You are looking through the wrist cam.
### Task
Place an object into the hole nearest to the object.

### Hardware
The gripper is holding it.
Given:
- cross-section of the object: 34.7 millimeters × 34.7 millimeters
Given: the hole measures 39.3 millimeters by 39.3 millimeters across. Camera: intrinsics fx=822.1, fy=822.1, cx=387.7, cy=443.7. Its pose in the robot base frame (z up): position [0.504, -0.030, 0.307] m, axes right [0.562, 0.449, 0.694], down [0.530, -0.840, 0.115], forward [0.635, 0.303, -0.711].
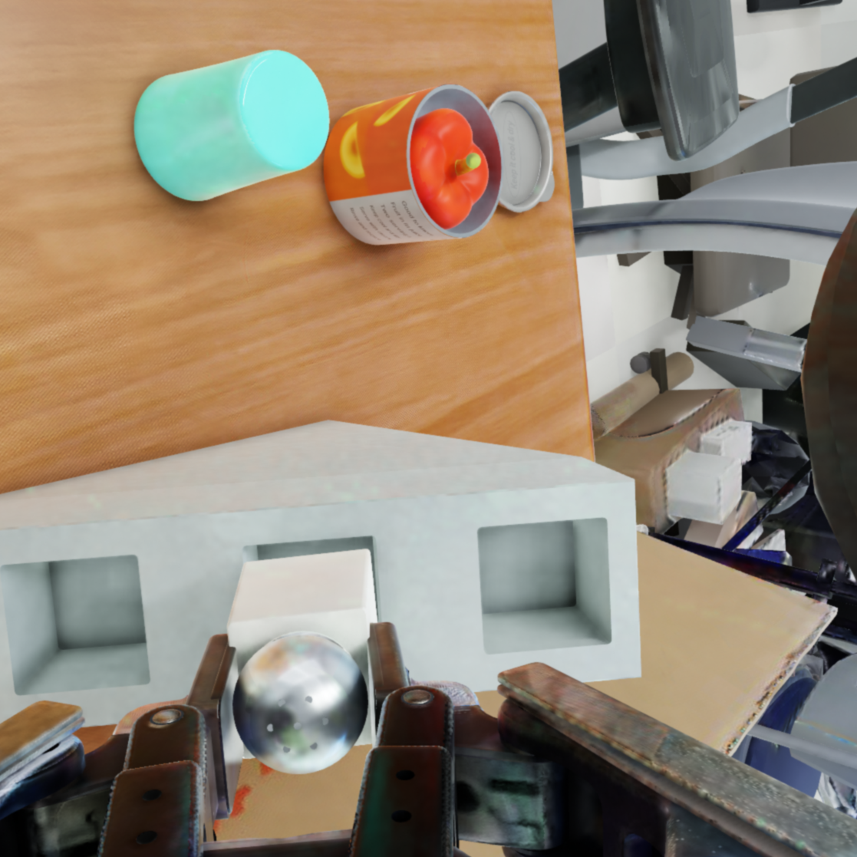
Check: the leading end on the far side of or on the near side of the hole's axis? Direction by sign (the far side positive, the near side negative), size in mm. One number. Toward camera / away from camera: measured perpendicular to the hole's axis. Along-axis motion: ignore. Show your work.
Leading end at (313, 617), hole at (314, 605)
Gap along the axis ≈ 17.9 mm
Pushed straight in, it lands at (315, 598)
Its miss has a component of 7.4 px to the near side
Scale that way ≈ 3.29 px/mm
Offset = 7.4 / 3.29 = 2.2 mm
Answer: -2.2
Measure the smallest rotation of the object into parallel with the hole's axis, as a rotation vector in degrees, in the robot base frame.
[2, 2, 3]
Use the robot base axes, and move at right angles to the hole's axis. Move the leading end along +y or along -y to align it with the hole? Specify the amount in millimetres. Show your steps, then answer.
Move right ≈ -0.1 mm, along [0.65, 0.39, 0.65]
Move to the far side ≈ 2.3 mm, along [0.53, -0.85, -0.03]
y: -0.1 × 0.39 + 2.3 × -0.85 = -2.0 mm
Answer: -y, 2.0 mm
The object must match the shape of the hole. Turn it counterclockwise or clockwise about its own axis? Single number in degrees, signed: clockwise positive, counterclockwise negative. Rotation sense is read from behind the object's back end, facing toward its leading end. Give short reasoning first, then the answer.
Across its leading end, its midline runs from (249, 624) to (376, 610)
Matched to the hole, that would run from (249, 622) to (376, 612)
So it's rolled about 2° counterclockwise
Answer: 2
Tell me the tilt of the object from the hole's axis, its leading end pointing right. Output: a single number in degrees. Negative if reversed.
1
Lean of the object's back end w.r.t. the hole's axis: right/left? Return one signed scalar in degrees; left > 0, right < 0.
1
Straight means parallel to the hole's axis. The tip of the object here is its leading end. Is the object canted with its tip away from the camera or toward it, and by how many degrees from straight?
Tip away from the camera, 4°
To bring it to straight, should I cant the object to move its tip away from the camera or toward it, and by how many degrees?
Tip toward the camera, 4°
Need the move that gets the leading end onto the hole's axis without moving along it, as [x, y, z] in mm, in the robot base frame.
[1.1, -1.9, -0.1]
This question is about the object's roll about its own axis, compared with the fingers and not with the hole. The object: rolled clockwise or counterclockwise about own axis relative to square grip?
counterclockwise
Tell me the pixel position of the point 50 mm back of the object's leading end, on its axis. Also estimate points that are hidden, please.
(305, 674)
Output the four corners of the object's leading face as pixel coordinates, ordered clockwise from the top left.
(243, 561), (369, 547), (382, 672), (256, 687)
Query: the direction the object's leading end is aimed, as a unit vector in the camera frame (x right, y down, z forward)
[-0.06, -0.03, 1.00]
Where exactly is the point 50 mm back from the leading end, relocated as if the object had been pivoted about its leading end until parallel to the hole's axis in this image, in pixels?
(306, 691)
